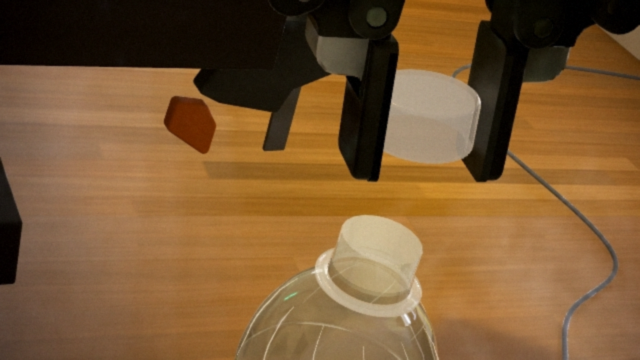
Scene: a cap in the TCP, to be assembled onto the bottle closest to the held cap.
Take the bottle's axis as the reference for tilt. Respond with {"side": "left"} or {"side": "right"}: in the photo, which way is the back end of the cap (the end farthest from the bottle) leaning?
{"side": "left"}

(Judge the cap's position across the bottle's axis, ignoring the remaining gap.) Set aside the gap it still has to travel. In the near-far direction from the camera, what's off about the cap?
It's too near the camera.

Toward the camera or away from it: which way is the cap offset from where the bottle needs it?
Toward

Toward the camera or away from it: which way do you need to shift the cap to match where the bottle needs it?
Away
